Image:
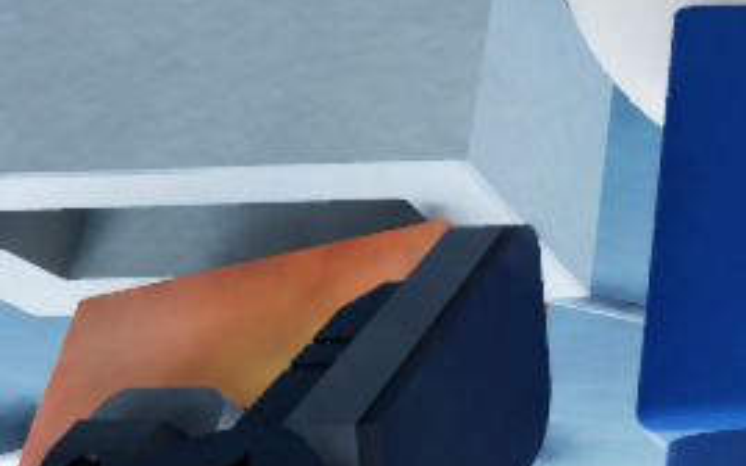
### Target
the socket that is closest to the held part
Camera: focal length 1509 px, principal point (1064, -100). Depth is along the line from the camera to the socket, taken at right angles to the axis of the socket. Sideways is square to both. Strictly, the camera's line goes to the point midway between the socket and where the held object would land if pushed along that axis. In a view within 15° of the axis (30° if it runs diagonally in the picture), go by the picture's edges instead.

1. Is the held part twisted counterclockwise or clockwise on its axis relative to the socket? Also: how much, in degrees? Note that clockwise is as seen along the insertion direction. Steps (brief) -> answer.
Across its leading end, its midline runs from (145, 341) to (502, 264)
Matched to the socket, that would run from (115, 318) to (522, 289)
So it's rolled about 15° counterclockwise
=> 15° counterclockwise

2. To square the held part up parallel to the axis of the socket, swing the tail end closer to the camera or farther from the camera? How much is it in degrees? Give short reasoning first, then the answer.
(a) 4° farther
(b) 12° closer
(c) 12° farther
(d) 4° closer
If it were straight, the held part would be seen about 76° from end-on
It's seen about 64° from end-on
Its tail end leans 76 - 64 = 12° closer to the camera, so its leading end points farther from the camera
=> c

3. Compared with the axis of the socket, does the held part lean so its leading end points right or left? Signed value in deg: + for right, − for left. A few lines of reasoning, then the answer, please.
Leading end at (321, 303)
10 mm back along its center line: (305, 364)
If it were straight, that would be at (308, 368)
The difference has a component of 4.1 px left
At about 7.17 px/mm, that's 4.1 / 7.17 = 0.6 mm
Its tail end leans asin(0.6 / 10) = 3° that way, so its leading end points right
=> 3

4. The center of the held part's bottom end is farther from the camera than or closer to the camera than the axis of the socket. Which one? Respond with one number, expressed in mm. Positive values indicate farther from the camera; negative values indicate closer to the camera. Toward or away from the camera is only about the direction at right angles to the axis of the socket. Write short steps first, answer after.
Leading end at (321, 303), socket at (224, 241)
Gap along the axis ≈ 8.1 mm
Pushed straight in, it lands at (331, 252)
Its miss has a component of 2.2 px farther from the camera
Scale that way ≈ 1.81 px/mm
Offset = 2.2 / 1.81 = 1.2 mm
=> 1.2
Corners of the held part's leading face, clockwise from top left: (76, 299), (448, 217), (551, 307), (209, 379)
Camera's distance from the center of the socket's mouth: 27.3 cm
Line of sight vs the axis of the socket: 74°
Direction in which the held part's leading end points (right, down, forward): [-0.09, -0.74, 0.66]
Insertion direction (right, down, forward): [-0.04, -0.87, 0.49]
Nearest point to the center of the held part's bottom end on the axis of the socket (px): (212, 293)
